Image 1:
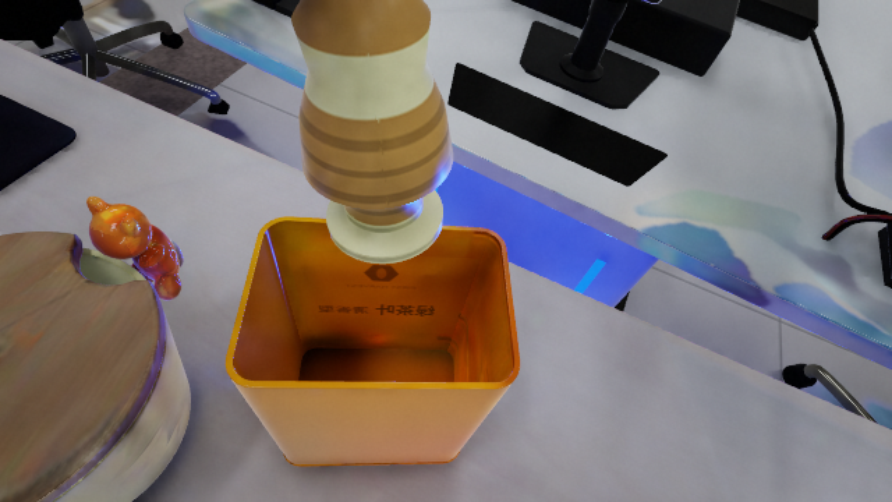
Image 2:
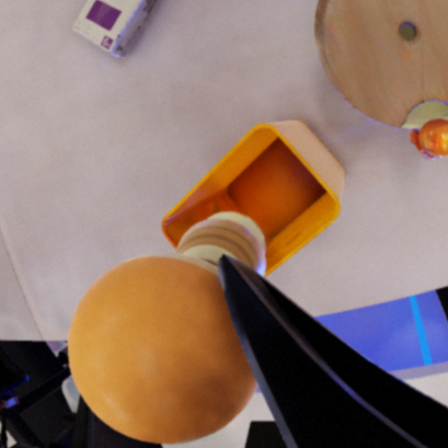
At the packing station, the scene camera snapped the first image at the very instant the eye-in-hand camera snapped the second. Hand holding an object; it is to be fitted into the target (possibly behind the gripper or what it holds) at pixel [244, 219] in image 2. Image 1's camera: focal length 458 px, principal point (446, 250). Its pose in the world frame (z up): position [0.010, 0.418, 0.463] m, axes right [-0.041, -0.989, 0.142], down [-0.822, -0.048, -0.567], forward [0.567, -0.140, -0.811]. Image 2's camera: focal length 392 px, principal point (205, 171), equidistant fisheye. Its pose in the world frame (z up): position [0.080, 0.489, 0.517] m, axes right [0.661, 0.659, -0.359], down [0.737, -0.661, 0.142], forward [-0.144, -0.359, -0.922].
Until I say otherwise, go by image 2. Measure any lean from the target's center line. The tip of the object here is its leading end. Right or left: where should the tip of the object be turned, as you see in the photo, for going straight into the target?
right

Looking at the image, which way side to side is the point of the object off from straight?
Left

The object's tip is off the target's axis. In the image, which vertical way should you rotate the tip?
Up

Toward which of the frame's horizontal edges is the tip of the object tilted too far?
Toward the bottom edge

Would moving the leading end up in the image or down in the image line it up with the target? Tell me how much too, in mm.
Up, 2 mm

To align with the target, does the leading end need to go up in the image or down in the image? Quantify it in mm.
Up, 2 mm

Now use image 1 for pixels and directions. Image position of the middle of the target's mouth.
(383, 295)

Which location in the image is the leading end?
(386, 218)

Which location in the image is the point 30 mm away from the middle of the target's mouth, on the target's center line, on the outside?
(387, 240)

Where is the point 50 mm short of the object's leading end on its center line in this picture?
(363, 27)

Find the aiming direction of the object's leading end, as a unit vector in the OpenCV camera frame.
[-0.02, 0.62, 0.78]

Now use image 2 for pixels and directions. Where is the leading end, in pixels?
(230, 245)

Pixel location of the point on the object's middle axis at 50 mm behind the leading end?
(200, 293)

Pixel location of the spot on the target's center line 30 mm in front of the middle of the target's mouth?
(226, 236)

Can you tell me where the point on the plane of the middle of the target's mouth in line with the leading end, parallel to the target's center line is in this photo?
(250, 224)

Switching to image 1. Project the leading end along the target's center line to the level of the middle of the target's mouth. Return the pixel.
(382, 284)
